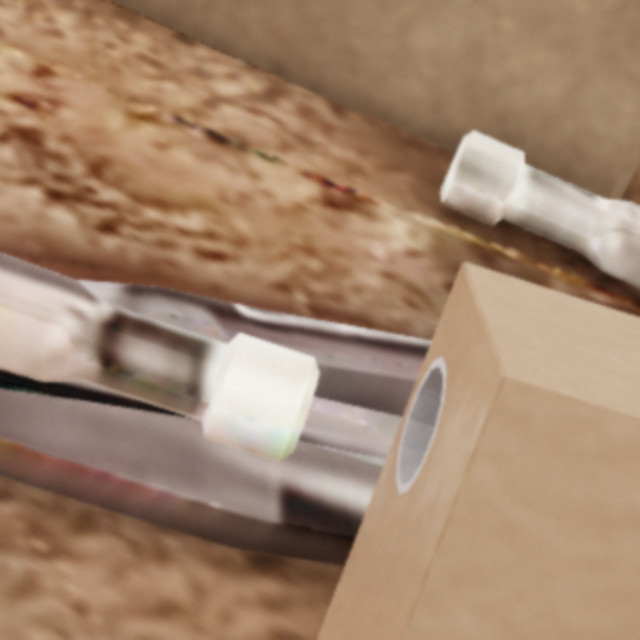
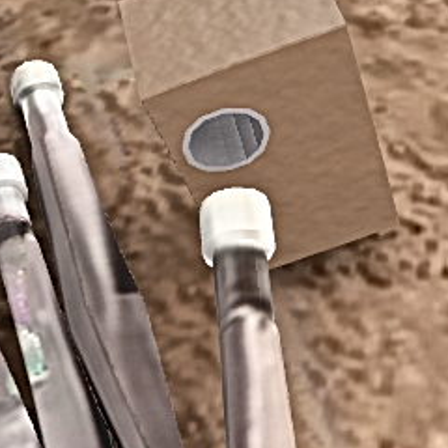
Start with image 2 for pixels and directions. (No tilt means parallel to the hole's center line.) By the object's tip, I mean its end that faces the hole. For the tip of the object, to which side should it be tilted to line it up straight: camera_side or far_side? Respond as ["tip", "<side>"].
["tip", "far_side"]
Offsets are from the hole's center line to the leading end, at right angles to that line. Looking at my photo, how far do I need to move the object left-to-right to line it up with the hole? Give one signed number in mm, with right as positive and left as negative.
+3.0 mm
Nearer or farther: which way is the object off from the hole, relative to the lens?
Farther
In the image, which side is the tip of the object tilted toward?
Right
